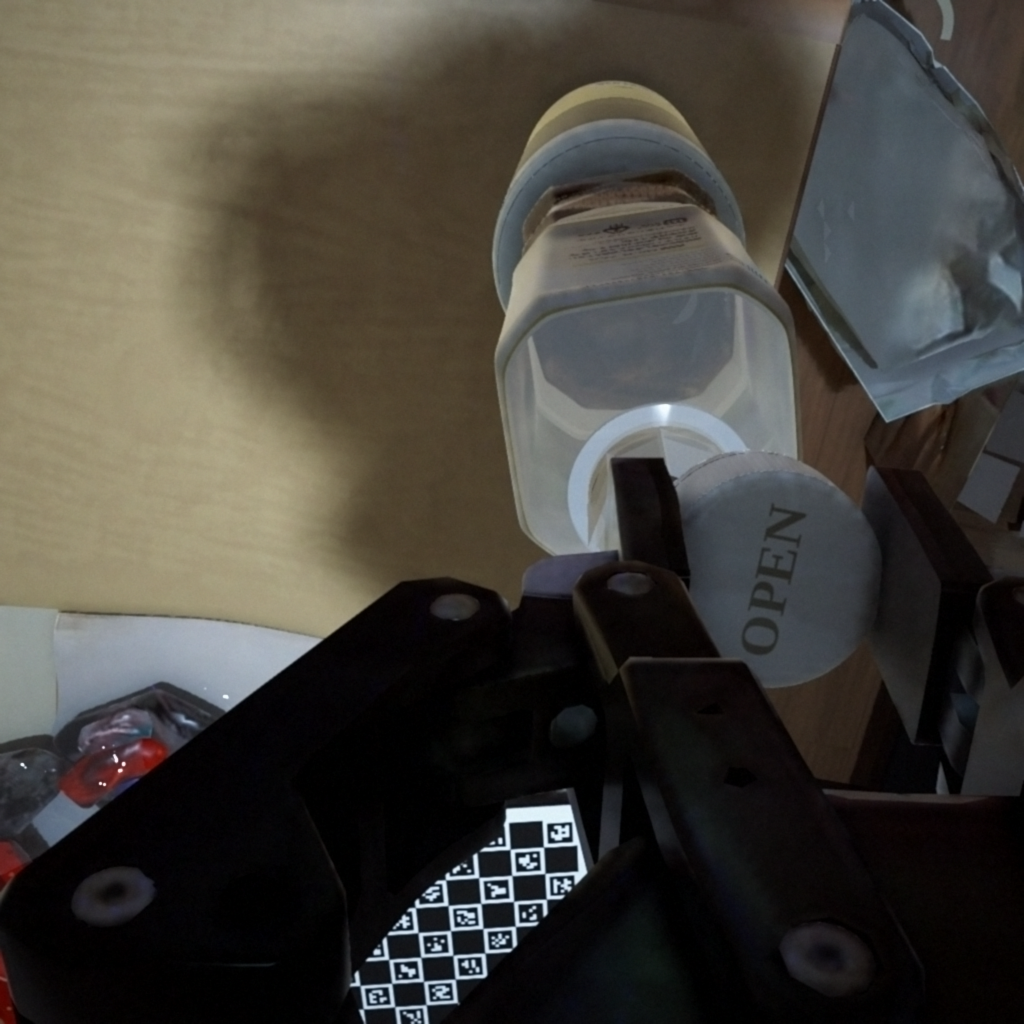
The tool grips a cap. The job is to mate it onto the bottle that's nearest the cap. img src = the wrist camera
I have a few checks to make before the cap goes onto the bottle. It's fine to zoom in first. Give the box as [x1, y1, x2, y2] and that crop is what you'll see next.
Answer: [560, 290, 1020, 750]
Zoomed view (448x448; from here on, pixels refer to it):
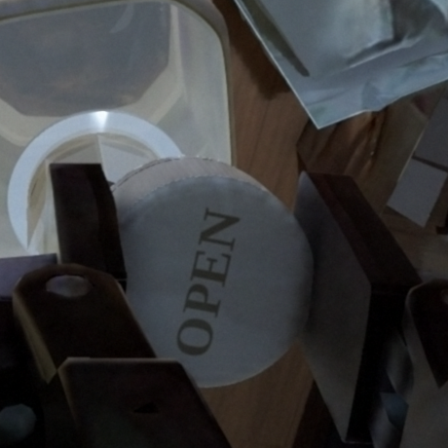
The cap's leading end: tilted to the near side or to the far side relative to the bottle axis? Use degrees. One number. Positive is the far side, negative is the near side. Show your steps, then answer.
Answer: Leading end at (183,256)
20 mm back along its center line: (206,280)
If it were straight, that would be at (202,318)
The difference has a component of 33.8 px to the near side
At about 6.48 px/mm, that's 33.8 / 6.48 = 5.2 mm
Its tail end leans asin(5.2 / 20) = 15° that way, so its leading end points to the far side
Final answer: 15
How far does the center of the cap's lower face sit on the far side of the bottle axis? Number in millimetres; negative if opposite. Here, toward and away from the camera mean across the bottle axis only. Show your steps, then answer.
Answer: Leading end at (183,256), bottle at (107,244)
Gap along the axis ≈ 11.1 mm
Pushed straight on, it lands at (174,227)
Its miss has a component of 1.8 px to the near side
Scale that way ≈ 5.6 px/mm
Offset = 1.8 / 5.6 = 0.3 mm
Final answer: -0.3
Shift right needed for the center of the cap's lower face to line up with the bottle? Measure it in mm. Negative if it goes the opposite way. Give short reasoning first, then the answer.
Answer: Leading end at (183,256), bottle at (107,244)
Gap along the axis ≈ 11.1 mm
Pushed straight on, it lands at (174,227)
Its miss has a component of 68.8 px right
Scale that way ≈ 6.24 px/mm
Offset = 68.8 / 6.24 = 11.0 mm
Final answer: -11.0
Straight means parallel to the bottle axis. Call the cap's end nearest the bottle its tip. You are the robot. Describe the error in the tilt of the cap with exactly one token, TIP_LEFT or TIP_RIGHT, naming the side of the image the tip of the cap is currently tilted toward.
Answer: TIP_LEFT
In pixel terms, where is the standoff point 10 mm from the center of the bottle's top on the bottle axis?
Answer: (112,271)
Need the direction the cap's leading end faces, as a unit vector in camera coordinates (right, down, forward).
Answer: [0.04, -0.13, 0.99]
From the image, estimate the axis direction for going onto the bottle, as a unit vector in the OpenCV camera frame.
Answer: [0.05, -0.39, 0.92]
